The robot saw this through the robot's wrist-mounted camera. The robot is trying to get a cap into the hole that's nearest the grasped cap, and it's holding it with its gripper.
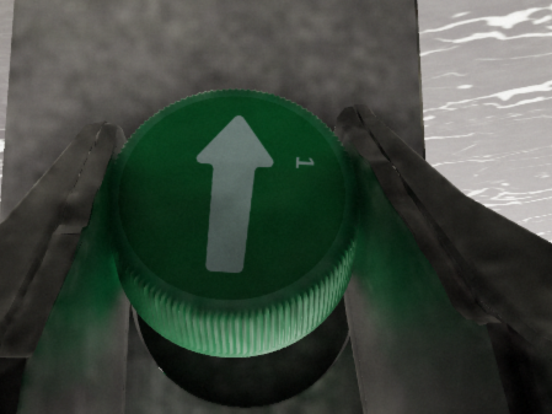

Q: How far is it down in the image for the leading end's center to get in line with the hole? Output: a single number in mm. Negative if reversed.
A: 3.0
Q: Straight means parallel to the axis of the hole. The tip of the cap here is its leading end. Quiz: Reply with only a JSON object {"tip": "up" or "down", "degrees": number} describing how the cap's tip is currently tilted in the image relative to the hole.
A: {"tip": "down", "degrees": 15}
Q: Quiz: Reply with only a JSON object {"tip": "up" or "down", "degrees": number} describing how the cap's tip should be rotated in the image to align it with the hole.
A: {"tip": "up", "degrees": 15}
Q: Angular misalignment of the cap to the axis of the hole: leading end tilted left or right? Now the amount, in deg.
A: right, 2°
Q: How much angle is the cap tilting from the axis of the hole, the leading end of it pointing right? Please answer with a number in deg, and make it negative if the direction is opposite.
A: 2
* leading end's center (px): (235, 240)
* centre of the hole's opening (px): (244, 288)
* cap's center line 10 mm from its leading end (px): (232, 203)
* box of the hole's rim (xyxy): [130, 176, 358, 407]
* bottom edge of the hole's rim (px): (244, 407)
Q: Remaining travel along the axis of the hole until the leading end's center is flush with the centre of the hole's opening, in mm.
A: Hard to tell when looking along the axis: probably 17 to 34 mm. A look from the side would settle it.
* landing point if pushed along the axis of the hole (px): (235, 266)
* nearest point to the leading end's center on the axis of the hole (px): (245, 265)
